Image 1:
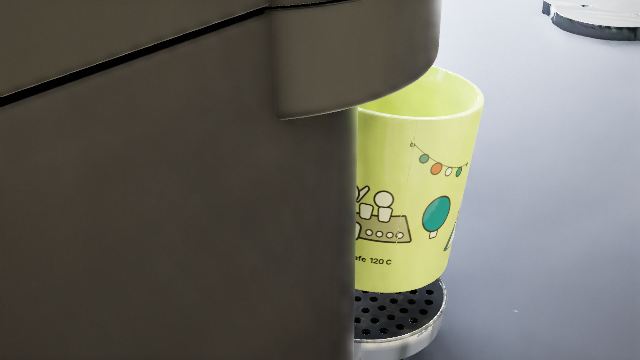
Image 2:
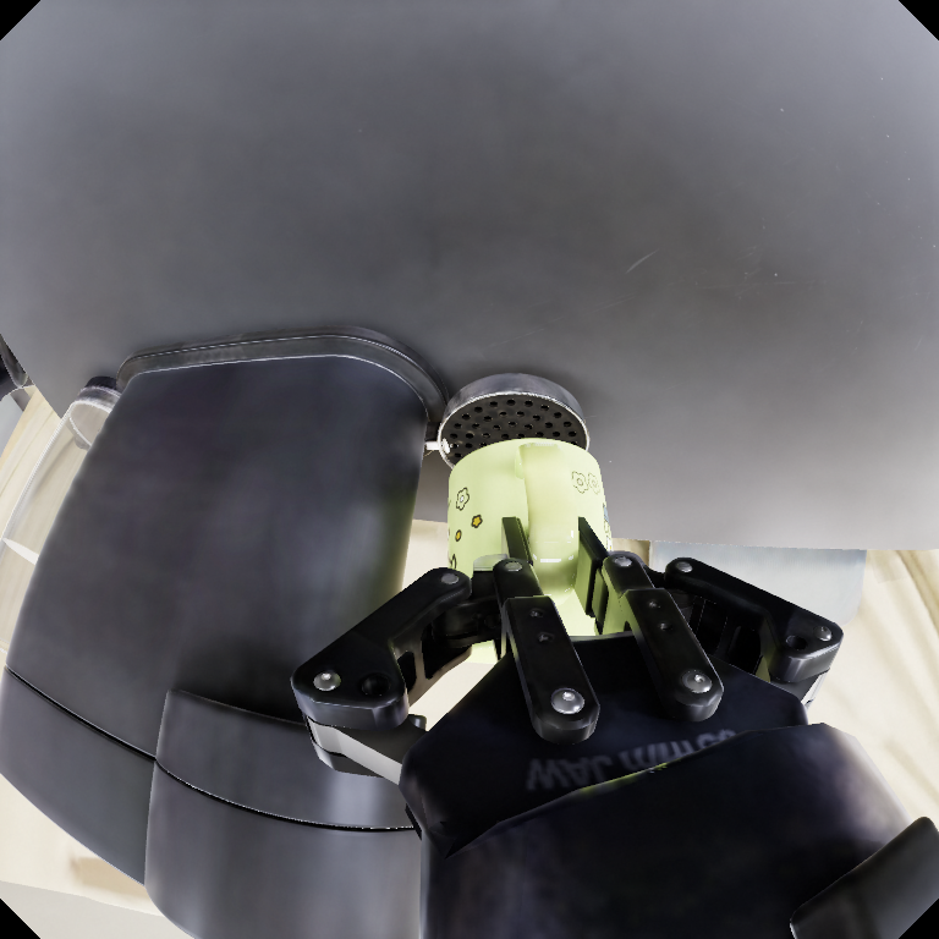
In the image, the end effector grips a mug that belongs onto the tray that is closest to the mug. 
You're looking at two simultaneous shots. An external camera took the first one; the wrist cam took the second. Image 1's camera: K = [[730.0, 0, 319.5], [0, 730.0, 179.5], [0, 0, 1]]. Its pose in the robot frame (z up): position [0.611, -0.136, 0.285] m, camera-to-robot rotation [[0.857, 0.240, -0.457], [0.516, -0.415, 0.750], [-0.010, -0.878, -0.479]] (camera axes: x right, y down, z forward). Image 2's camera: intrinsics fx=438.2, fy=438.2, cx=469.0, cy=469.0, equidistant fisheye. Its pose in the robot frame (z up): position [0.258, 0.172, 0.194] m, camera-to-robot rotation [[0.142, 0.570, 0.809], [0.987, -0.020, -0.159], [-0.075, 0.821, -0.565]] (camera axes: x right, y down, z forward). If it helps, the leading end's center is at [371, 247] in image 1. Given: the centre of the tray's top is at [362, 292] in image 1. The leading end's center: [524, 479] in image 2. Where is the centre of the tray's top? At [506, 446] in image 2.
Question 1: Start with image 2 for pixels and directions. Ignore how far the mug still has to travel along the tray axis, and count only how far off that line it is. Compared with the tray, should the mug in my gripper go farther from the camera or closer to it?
It should go farther from the camera.
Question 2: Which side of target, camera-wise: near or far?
Near.
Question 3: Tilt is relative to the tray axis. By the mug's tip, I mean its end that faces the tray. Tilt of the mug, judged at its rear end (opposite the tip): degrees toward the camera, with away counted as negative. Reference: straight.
-4°
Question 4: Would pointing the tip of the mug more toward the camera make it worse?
Yes
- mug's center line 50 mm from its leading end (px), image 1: [384, 167]
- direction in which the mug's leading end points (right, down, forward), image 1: [-0.10, 0.88, 0.46]
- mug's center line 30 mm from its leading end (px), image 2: [528, 529]
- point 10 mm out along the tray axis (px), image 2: [506, 460]
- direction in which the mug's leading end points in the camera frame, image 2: [0.00, -0.86, 0.51]
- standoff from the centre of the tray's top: 23.4 mm
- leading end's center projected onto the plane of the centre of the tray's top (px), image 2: [524, 446]
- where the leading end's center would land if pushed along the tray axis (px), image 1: [370, 282]
